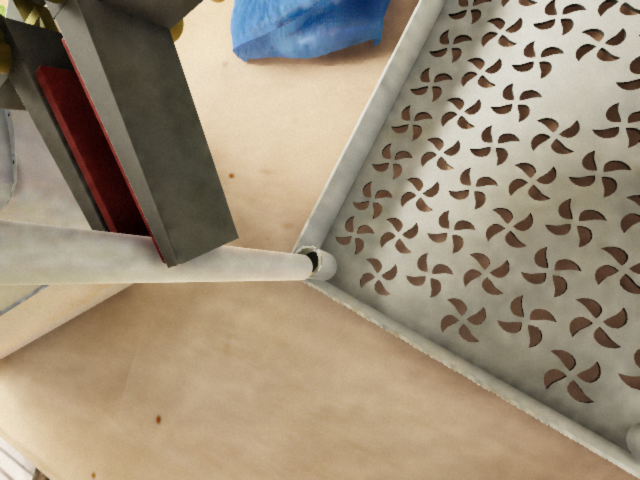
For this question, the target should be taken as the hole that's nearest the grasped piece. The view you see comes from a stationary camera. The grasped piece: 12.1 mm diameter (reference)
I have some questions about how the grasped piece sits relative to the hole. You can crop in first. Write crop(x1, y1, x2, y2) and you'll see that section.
crop(250, 220, 350, 320)
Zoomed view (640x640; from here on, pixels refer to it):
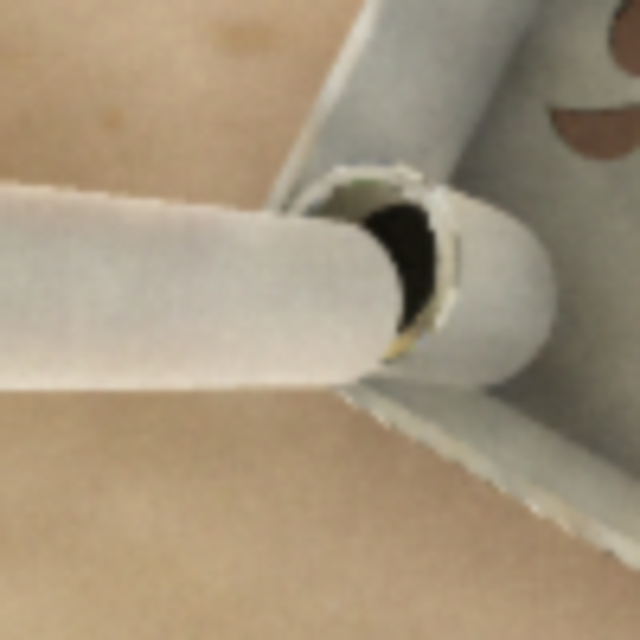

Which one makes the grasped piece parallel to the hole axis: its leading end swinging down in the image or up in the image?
down

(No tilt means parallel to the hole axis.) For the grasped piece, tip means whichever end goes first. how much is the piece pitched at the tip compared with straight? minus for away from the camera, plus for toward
+7°

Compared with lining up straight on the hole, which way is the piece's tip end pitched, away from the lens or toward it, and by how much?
Toward the lens, 7°

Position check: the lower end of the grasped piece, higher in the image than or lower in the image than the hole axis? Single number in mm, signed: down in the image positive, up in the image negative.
3.5

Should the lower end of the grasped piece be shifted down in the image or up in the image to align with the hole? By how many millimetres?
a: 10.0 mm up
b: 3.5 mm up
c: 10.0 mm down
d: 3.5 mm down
b
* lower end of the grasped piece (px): (333, 303)
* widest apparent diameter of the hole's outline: 161 px
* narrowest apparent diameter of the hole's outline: 144 px
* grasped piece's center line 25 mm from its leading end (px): (121, 292)
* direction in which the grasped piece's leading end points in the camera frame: [0.49, 0.11, 0.86]
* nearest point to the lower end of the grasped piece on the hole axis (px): (345, 258)
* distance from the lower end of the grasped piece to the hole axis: 3.5 mm
